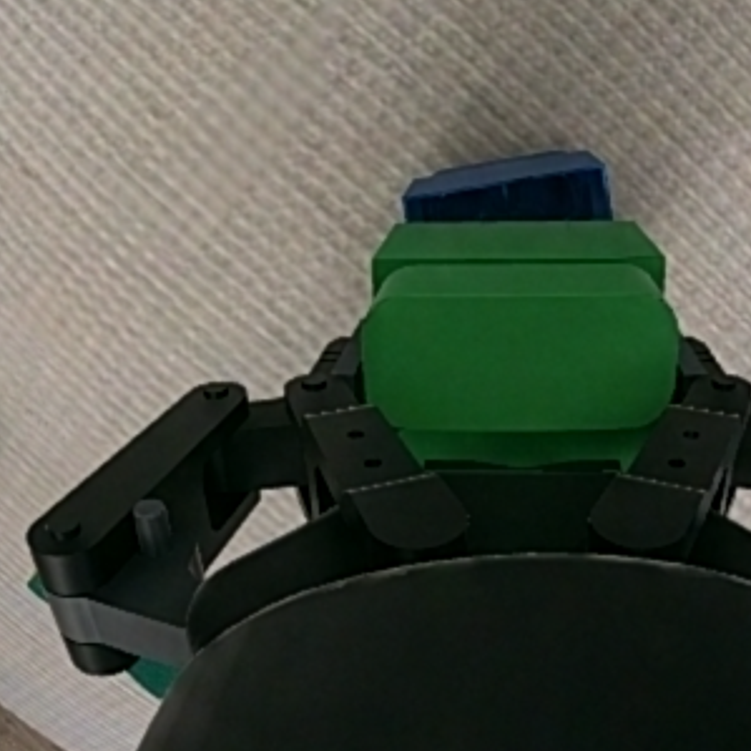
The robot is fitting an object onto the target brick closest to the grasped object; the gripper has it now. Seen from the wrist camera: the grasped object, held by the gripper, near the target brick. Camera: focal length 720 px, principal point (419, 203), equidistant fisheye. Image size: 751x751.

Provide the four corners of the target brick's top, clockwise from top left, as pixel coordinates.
(400, 196), (605, 162), (627, 354), (436, 384)

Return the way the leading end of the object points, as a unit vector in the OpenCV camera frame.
[0.11, -0.19, 0.98]

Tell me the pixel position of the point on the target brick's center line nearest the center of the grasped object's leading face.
(524, 312)

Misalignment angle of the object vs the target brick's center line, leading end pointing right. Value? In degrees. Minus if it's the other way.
1

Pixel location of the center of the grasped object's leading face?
(514, 335)

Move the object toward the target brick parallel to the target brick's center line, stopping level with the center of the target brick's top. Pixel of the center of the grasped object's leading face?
(510, 298)

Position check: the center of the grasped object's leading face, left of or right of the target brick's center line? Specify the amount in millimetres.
3 mm left

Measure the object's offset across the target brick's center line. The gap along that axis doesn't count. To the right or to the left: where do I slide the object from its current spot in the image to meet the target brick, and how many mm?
To the right, 3 mm

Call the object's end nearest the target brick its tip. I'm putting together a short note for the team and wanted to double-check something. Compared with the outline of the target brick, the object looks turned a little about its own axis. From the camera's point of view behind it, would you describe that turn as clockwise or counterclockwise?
Clockwise

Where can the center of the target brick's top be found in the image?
(518, 278)

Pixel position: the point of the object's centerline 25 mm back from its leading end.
(516, 373)

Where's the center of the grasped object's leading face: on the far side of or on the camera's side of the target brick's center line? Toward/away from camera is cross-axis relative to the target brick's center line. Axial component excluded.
Far side

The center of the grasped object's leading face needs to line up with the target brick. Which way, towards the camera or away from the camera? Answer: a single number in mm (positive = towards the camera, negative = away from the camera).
6

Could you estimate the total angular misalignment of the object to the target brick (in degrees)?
1
